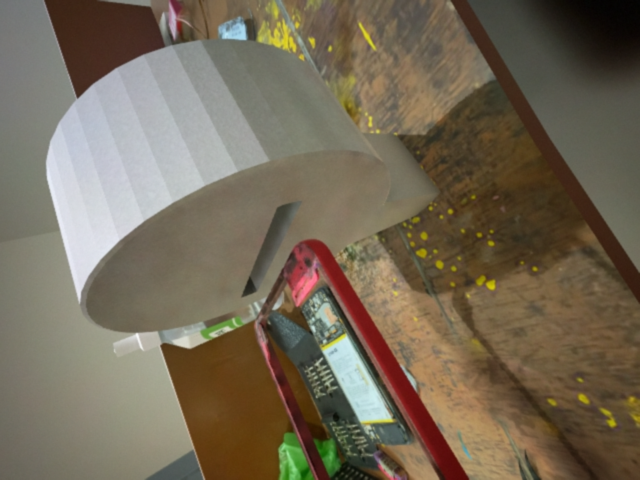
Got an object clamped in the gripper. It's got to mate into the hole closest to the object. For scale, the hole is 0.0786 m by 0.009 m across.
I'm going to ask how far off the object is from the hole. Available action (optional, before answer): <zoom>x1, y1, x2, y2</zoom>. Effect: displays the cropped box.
<zoom>70, 110, 440, 480</zoom>
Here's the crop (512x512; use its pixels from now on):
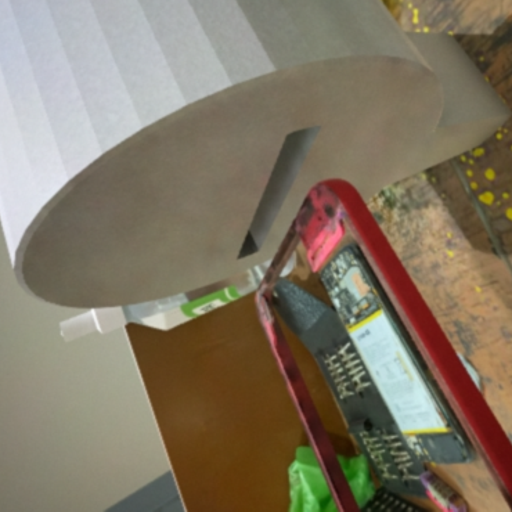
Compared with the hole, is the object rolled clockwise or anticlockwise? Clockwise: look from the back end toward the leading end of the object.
Clockwise
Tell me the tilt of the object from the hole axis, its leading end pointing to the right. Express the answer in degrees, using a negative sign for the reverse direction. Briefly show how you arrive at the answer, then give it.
Leading end at (286, 244)
50 mm back along its center line: (369, 416)
If it were straight, that would be at (370, 413)
The difference has a component of 2.1 px to the left
At about 4.1 px/mm, that's 2.1 / 4.1 = 0.5 mm
Its back end leans asin(0.5 / 50) = 1° that way, so its leading end points to the right
=> 1
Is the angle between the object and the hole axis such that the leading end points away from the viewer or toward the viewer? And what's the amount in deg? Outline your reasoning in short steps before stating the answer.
If it were straight, the object would be seen about 76° from end-on
It's seen about 69° from end-on
Its back end leans 76 - 69 = 7° toward the viewer, so its leading end points away from the viewer
=> Away, 7°
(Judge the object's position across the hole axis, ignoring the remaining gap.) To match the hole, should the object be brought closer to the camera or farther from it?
Closer
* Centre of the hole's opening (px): (269, 208)
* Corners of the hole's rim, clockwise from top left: (287, 132), (322, 124), (258, 251), (236, 260)
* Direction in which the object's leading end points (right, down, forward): [-0.47, -0.77, 0.43]
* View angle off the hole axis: 70°
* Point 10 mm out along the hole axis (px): (283, 237)
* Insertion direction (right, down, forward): [-0.48, -0.82, 0.31]
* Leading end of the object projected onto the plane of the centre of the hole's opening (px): (269, 211)
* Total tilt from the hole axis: 7°
